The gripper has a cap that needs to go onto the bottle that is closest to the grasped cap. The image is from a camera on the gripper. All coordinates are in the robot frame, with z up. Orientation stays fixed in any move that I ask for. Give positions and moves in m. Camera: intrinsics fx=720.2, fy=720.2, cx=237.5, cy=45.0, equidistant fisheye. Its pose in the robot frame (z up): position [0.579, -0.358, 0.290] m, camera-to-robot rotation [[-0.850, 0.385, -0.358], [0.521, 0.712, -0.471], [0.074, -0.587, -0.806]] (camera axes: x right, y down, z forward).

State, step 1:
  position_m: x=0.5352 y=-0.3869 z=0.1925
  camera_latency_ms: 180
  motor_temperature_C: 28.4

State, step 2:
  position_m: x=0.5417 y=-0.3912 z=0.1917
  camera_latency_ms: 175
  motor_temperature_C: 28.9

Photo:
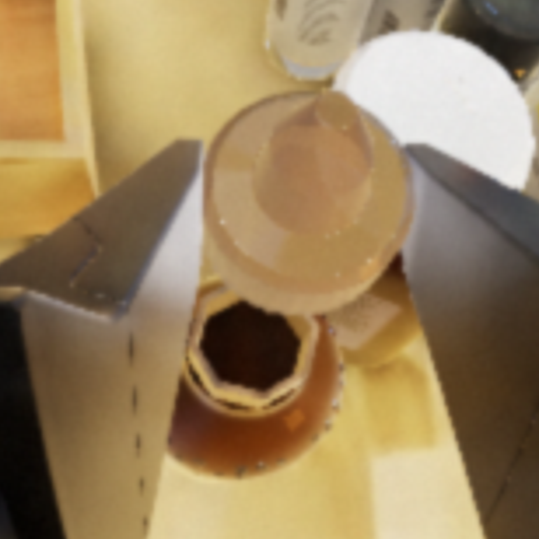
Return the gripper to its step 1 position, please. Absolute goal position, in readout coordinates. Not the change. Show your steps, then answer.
Now at x=0.5417 y=-0.3912 z=0.1917
Move by x=-0.0065 y=0.0043 z=0.0008
x: 0.5417 - 0.0065 = 0.5352
y: -0.3912 + 0.0043 = -0.3869
z: 0.1917 + 0.0008 = 0.1925
Final answer: x=0.5352 y=-0.3869 z=0.1925
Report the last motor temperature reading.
28.9 C
